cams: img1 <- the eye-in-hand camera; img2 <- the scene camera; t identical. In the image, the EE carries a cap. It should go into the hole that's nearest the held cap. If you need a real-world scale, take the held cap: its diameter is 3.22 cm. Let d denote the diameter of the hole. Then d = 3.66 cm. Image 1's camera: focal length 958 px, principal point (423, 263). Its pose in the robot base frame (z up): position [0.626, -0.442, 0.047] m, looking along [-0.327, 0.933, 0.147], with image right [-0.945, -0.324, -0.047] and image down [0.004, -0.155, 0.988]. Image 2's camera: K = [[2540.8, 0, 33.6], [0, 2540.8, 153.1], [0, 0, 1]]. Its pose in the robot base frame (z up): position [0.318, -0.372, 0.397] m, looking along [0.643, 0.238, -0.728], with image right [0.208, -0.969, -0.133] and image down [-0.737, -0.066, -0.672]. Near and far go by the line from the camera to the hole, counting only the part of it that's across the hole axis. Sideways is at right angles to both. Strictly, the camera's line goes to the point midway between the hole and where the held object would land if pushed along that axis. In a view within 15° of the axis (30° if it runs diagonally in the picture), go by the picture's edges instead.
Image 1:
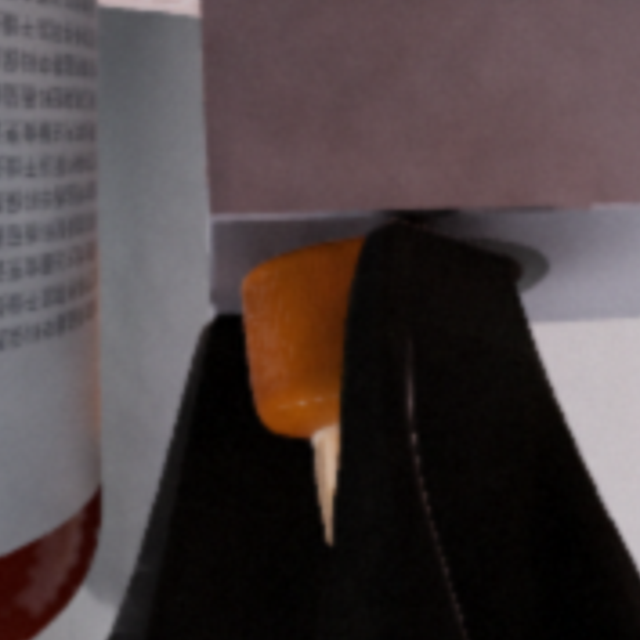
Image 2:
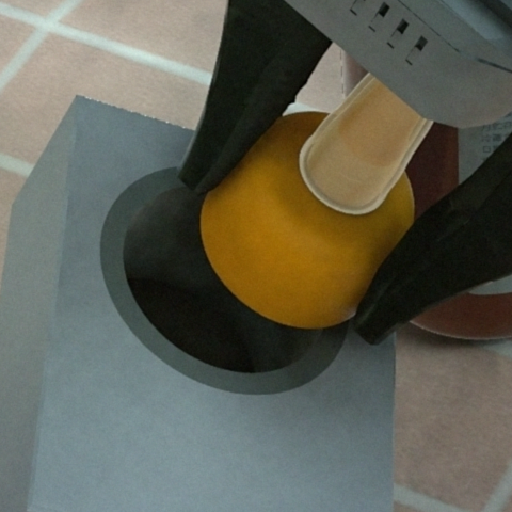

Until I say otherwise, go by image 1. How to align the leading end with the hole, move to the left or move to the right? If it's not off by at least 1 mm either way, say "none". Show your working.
Leading end at (355, 275), hole at (405, 286)
Gap along the axis ≈ 1.0 mm
Pushed straight in, it lands at (355, 268)
Its miss has a component of 47.8 px to the left
Scale that way ≈ 6.75 px/mm
Offset = 47.8 / 6.75 = 7.1 mm
Answer: Right

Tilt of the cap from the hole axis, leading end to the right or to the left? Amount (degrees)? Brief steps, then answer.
Leading end at (355, 275)
10 mm back along its center line: (363, 343)
If it were straight, that would be at (362, 344)
The difference has a component of 1.5 px to the right
At about 7.22 px/mm, that's 1.5 / 7.22 = 0.2 mm
Its rear end leans asin(0.2 / 10) = 1° that way, so its leading end points to the left
Answer: 1° left

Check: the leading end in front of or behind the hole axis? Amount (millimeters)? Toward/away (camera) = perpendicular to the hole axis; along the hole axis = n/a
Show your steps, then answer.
Image 1: leading end at (355, 275), hole at (405, 286)
Image 2: leading end at (287, 246), hole at (226, 277)
Let g be the gap along the axis, d the offset away from image 1's camera, and s the offset to the right in image 1
s ≈ -7.1 mm
In image 1 it looks -2.3 mm out along the axis: 0.96 g + 0.28 d + 0.01 s = -2.3
In image 2 it looks 5.2 mm across the axis (right is positive): -0.81 d + 0.59 s = 5.2
Solving: g = 1.1 mm, d = -11.6 mm
Answer: 11.6 mm in front

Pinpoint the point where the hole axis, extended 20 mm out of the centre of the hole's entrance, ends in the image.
(418, 415)

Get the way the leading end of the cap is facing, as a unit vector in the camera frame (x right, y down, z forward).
[-0.13, -0.94, 0.31]

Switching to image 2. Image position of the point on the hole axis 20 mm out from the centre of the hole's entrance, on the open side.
(274, 210)

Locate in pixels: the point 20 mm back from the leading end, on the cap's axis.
(338, 182)

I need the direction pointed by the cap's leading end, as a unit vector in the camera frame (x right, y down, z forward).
[-0.35, 0.55, 0.76]

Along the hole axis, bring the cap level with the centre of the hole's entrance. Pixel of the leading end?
(284, 249)

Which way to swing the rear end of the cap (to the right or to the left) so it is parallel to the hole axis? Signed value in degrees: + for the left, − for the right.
1
